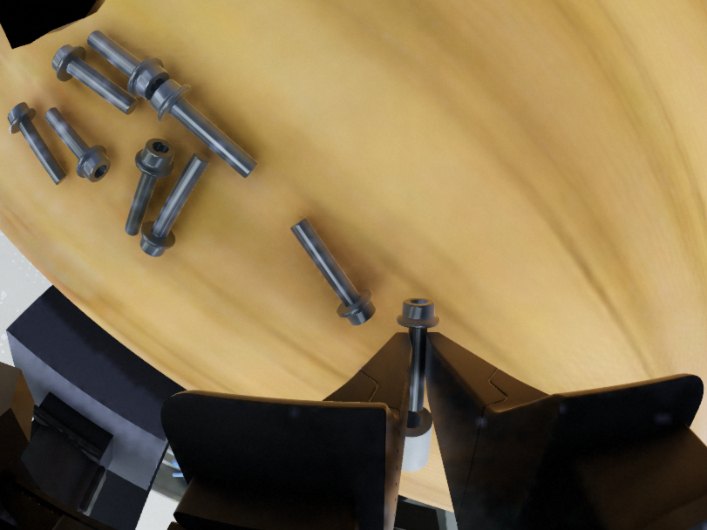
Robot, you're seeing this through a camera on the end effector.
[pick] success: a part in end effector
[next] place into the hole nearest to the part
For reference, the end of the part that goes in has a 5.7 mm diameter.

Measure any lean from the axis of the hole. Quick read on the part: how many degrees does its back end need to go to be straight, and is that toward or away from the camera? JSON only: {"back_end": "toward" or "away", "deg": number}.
{"back_end": "toward", "deg": 21}
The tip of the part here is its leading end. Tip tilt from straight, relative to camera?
21° toward the camera.
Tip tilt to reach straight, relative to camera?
21° away from the camera.
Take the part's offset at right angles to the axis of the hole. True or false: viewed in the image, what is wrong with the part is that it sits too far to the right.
True
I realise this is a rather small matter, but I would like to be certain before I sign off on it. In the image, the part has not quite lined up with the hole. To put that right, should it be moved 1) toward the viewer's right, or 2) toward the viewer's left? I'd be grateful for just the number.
2
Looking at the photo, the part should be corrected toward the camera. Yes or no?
Yes
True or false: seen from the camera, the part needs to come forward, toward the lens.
True
